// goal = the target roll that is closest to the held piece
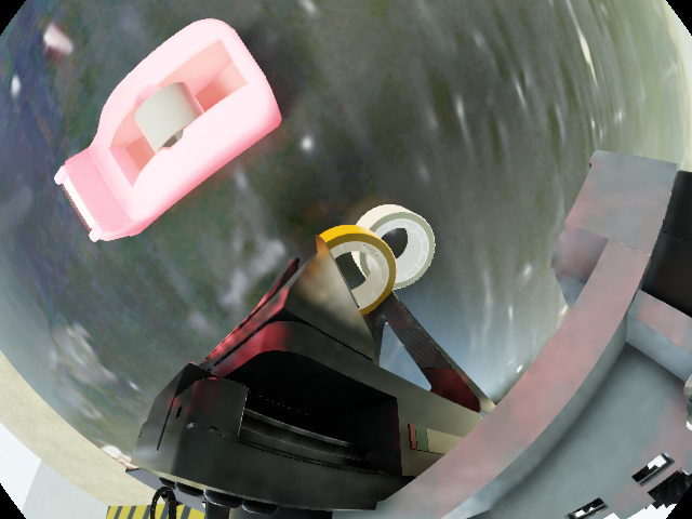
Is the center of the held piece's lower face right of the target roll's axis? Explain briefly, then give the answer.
Leading end at (346, 267), target roll at (398, 252)
Gap along the axis ≈ 1.0 mm
Pushed straight on, it lands at (345, 266)
Its miss has a component of 53.0 px left
Scale that way ≈ 1.95 px/mm
Offset = 53.0 / 1.95 = 27.2 mm
Answer: No
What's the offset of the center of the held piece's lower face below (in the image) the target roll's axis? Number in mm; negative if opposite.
5.4
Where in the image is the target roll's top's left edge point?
(358, 255)
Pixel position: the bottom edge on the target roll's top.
(395, 289)
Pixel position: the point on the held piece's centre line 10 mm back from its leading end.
(351, 276)
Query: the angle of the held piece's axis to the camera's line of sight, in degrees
27
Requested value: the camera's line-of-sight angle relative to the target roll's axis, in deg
31
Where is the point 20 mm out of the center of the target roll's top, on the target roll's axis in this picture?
(415, 267)
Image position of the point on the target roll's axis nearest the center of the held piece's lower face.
(399, 252)
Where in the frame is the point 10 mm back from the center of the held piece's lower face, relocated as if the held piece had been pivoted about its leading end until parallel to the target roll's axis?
(351, 276)
